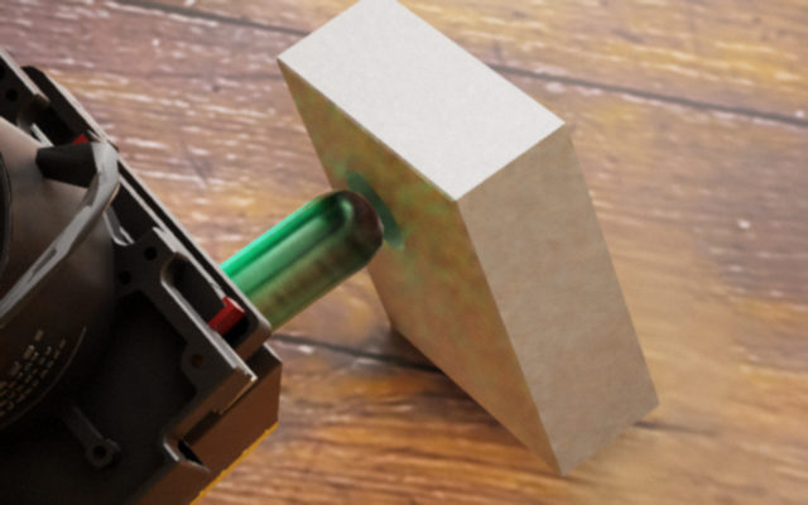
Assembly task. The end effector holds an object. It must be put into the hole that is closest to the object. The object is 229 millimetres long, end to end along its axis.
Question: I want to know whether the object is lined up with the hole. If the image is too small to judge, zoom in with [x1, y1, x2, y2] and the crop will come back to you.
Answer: [190, 90, 430, 330]
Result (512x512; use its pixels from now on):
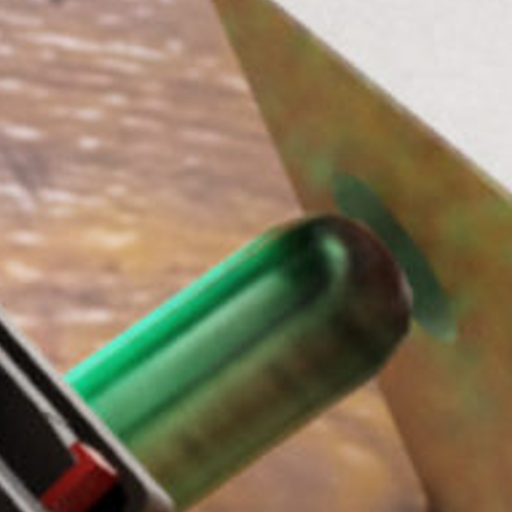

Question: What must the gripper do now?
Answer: It's lined up and straight, so guide it straight in.

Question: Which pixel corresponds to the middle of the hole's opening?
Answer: (393,256)

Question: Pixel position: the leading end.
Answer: (384,257)

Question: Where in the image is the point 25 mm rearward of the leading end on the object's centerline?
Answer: (191,397)

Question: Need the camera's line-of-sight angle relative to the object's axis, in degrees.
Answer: 75 deg

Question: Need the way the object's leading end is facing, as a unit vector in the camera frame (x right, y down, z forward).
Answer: [0.78, -0.57, 0.26]

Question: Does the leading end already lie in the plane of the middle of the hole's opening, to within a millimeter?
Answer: yes

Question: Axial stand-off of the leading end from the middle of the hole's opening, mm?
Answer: 0.6 mm

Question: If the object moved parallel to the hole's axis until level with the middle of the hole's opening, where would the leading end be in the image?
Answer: (389,253)

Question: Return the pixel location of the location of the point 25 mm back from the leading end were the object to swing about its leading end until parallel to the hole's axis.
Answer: (188,395)

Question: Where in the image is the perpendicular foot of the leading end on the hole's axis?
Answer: (388,260)
